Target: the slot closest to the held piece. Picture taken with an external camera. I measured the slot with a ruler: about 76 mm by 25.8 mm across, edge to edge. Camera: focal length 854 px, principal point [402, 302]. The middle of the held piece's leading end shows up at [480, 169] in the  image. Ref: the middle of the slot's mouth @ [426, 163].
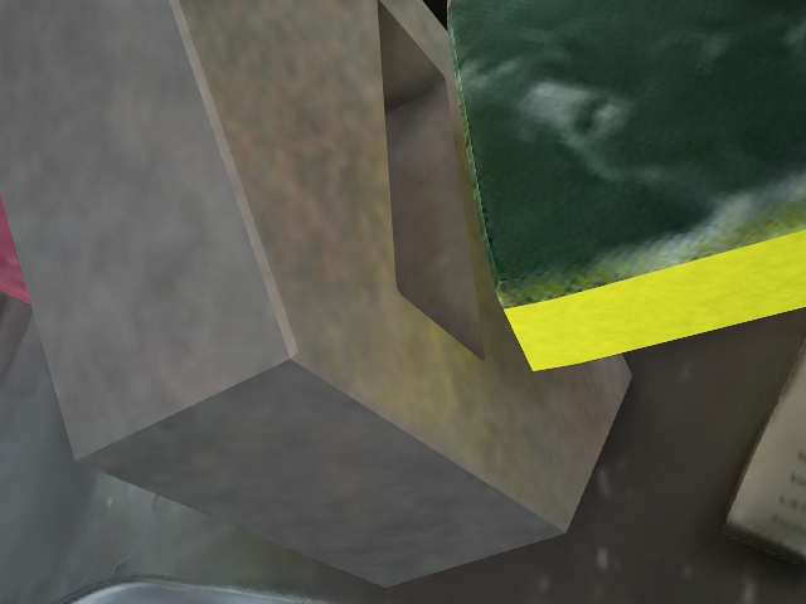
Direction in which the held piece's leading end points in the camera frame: [-0.93, 0.27, 0.25]
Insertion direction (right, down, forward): [-0.81, 0.39, 0.43]
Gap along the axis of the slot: 10 mm
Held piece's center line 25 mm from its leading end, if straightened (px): [609, 100]
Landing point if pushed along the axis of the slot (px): [434, 193]
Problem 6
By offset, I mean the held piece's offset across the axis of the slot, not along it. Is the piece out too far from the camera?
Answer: No
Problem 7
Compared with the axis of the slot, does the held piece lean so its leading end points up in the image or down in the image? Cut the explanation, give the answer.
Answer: Up
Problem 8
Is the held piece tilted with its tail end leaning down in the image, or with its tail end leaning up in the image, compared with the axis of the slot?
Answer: Down
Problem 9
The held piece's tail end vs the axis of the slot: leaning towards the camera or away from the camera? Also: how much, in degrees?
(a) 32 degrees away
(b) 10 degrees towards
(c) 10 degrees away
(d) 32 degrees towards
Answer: c
